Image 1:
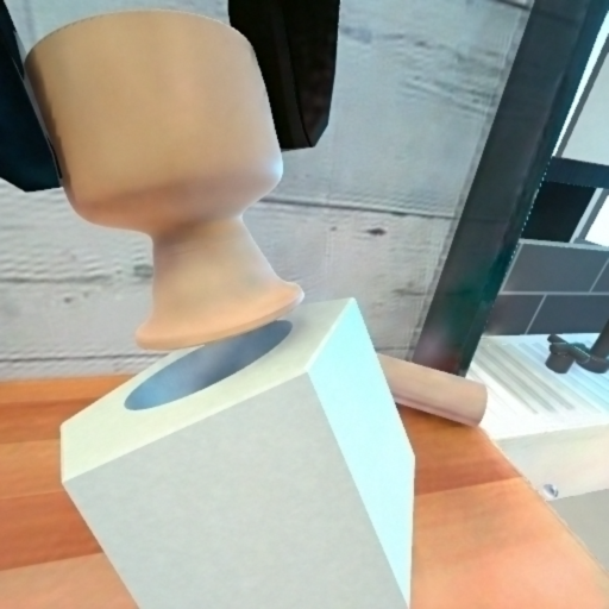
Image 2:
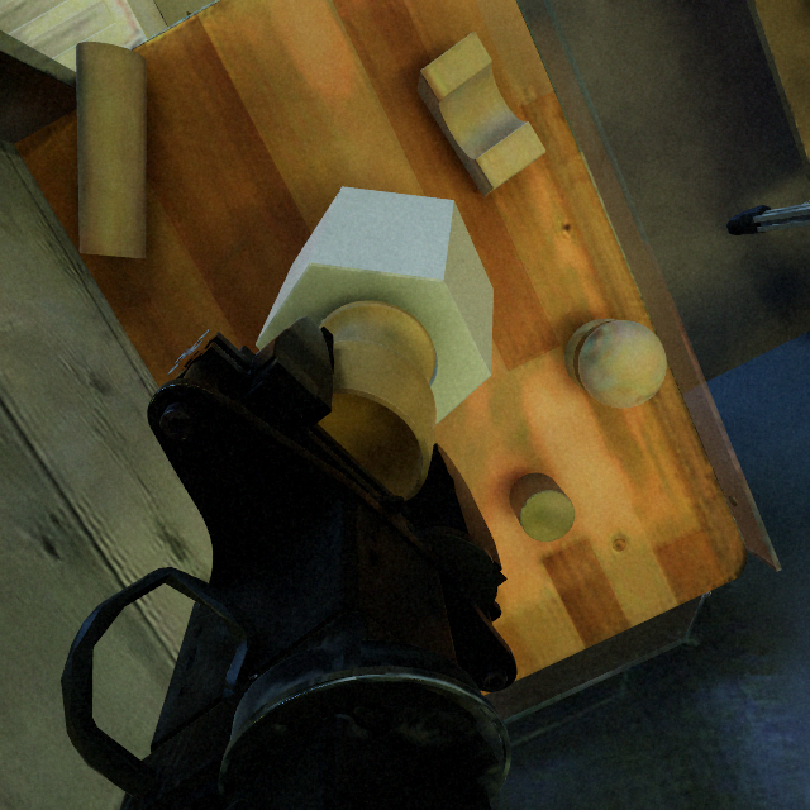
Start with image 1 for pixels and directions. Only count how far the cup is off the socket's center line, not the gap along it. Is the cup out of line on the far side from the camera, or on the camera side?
On the camera side, 9 mm.
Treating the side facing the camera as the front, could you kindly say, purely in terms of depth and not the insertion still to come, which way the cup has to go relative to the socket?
Toward the back
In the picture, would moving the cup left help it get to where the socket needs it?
Yes
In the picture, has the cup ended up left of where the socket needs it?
No
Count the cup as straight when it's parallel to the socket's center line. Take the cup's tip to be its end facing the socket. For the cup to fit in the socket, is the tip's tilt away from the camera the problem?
Yes
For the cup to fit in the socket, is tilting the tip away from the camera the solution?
No
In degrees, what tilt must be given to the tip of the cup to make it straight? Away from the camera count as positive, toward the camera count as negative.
-6°
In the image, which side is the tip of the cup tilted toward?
Left
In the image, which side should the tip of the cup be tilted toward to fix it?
Right
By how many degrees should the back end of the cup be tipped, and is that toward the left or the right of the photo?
7°, toward the left.
